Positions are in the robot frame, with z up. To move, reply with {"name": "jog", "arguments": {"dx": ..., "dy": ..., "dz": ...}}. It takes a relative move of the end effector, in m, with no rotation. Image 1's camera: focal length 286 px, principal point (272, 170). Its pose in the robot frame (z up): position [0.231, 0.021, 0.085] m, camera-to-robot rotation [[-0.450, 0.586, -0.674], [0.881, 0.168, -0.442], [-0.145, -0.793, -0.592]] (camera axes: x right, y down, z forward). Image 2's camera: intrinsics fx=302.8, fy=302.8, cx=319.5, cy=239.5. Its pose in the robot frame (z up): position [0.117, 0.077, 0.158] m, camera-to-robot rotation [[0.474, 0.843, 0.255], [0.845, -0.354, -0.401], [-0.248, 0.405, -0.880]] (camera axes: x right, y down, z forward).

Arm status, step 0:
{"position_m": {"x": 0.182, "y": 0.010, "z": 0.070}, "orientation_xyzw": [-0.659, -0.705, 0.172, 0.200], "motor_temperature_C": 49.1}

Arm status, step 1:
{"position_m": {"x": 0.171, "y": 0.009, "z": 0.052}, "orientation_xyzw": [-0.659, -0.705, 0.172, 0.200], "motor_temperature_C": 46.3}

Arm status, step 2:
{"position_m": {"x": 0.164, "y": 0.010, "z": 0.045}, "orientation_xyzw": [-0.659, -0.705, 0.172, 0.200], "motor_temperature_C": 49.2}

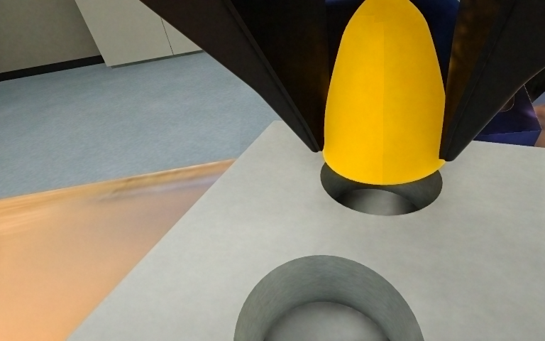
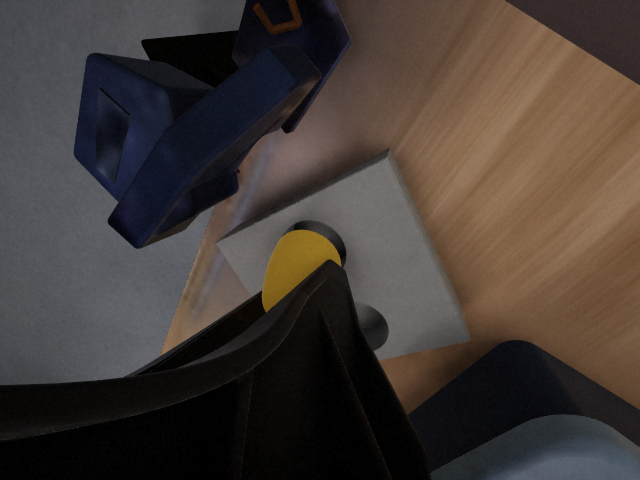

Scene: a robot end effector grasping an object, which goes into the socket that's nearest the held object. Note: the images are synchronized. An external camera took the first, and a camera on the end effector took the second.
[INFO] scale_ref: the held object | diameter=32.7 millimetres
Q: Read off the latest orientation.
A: [-0.659, -0.705, 0.172, 0.200]
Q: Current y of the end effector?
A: 0.010
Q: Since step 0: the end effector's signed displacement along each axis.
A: {"x": -0.018, "y": 0.000, "z": -0.025}
